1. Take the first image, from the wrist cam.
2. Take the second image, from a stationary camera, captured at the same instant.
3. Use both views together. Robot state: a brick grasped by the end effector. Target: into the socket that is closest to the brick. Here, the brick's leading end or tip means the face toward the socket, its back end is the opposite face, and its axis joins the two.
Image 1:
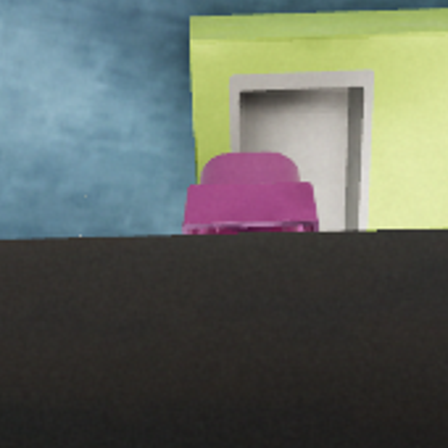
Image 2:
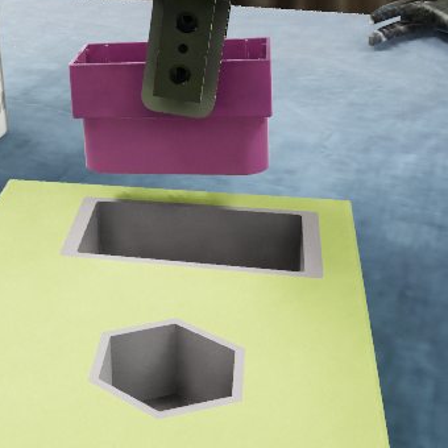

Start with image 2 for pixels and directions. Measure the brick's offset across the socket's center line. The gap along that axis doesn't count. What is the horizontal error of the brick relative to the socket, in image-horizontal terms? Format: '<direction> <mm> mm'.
left 4.5 mm
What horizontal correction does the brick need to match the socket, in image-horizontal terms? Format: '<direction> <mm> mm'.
right 4.5 mm
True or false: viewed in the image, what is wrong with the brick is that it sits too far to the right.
False
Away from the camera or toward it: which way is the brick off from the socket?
away
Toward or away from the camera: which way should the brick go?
Toward the camera
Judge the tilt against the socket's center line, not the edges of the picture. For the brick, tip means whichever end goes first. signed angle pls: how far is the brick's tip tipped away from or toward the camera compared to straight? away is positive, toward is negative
-4°
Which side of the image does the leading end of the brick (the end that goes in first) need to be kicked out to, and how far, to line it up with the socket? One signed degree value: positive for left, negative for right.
2°
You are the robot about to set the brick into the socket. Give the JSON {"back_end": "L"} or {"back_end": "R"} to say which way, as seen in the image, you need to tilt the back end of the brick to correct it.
{"back_end": "R"}
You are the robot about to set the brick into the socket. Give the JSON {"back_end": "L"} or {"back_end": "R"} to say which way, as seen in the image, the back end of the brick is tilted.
{"back_end": "L"}
